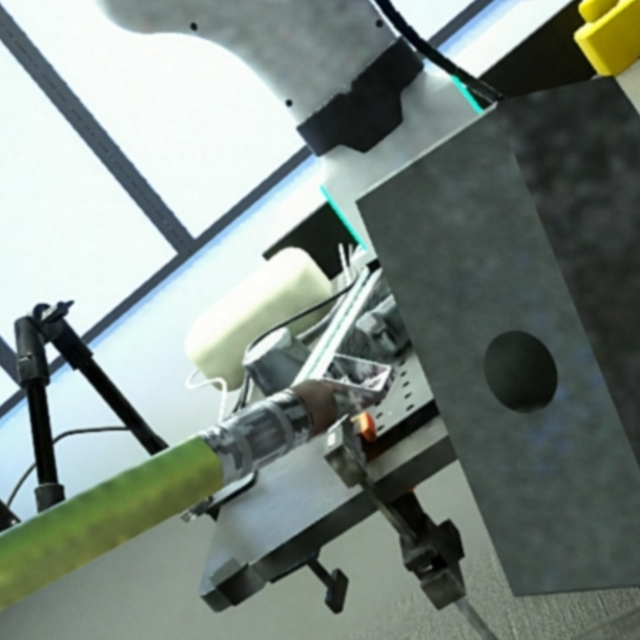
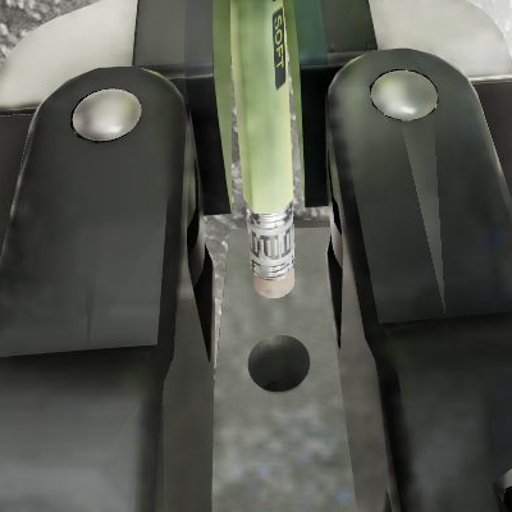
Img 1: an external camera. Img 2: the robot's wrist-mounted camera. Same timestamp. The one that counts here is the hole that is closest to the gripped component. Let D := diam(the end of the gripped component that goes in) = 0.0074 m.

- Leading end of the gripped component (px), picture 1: [320, 402]
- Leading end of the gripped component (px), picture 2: [274, 283]
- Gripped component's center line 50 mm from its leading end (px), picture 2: [257, 31]
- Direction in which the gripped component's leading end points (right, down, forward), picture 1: [0.78, -0.40, 0.48]
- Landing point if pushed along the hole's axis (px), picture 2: [282, 395]
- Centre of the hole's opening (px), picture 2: [278, 362]
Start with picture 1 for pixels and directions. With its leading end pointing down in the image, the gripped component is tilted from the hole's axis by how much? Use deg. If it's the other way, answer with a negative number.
-4.4
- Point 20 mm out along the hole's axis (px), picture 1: [423, 415]
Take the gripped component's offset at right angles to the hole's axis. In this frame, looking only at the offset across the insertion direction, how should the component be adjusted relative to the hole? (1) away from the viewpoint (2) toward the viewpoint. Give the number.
2
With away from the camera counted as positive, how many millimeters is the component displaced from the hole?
0.7 mm
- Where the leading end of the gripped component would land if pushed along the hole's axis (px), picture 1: [496, 330]
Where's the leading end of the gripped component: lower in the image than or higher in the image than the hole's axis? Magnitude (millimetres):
Higher, 6.8 mm
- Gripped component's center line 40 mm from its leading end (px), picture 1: [55, 542]
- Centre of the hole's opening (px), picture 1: [519, 372]
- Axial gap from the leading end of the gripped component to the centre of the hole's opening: 34.5 mm
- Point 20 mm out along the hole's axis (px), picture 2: [274, 301]
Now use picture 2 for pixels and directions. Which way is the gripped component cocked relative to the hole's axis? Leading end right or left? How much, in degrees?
Left, 0.6°
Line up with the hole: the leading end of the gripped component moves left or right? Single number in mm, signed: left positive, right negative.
+0.2
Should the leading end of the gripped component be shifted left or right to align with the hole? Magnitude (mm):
Left, 0.2 mm
